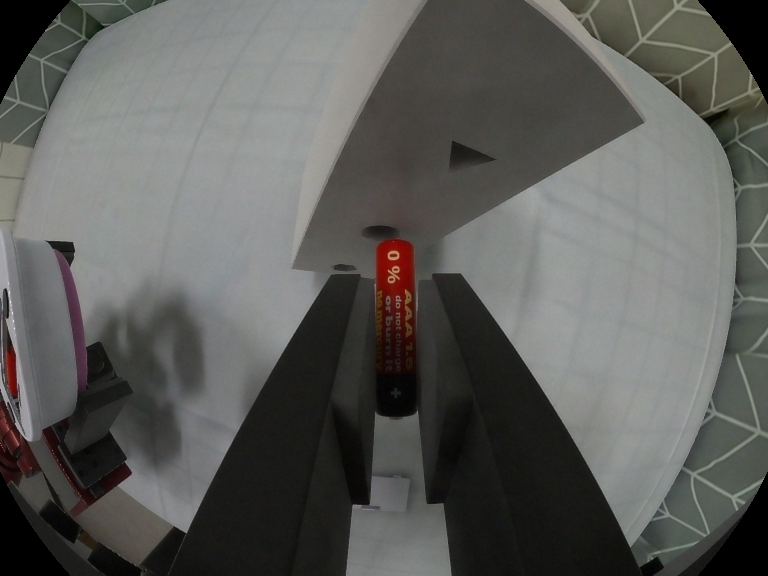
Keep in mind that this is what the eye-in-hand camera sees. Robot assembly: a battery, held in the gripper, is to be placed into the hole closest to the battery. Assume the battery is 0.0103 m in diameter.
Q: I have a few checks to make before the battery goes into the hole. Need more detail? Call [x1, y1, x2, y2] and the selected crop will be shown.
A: [260, 190, 480, 410]
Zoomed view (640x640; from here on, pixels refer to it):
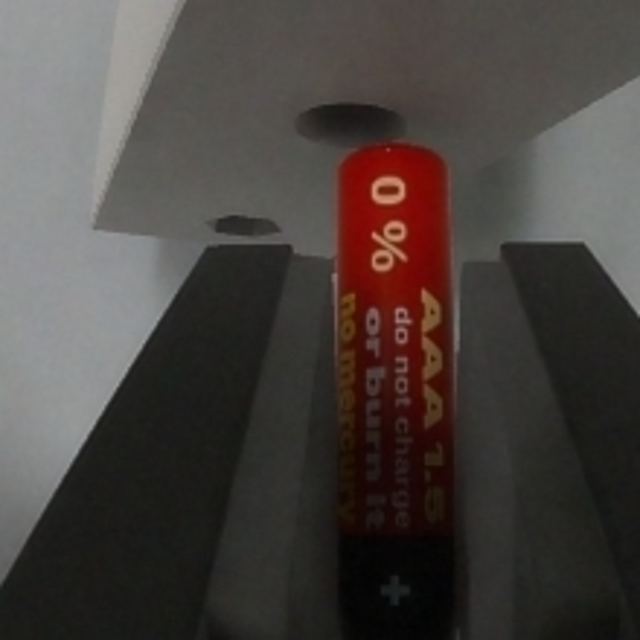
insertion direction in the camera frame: [0.02, -0.98, 0.21]
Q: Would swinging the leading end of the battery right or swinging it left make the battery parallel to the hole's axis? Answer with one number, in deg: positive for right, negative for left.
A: +1
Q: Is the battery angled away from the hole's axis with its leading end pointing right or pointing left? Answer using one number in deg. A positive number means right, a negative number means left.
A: -1
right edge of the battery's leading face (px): (448, 161)
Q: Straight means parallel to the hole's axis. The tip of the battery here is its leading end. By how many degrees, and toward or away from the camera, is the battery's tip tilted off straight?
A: 4 degrees, away from the camera.
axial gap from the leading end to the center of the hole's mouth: 3.3 mm
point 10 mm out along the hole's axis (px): (348, 229)
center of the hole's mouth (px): (351, 126)
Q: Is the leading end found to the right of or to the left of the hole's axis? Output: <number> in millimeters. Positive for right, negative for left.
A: +4.0
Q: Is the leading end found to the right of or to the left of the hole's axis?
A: right
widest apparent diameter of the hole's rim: 116 px
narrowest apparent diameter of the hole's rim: 45 px
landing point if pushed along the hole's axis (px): (393, 127)
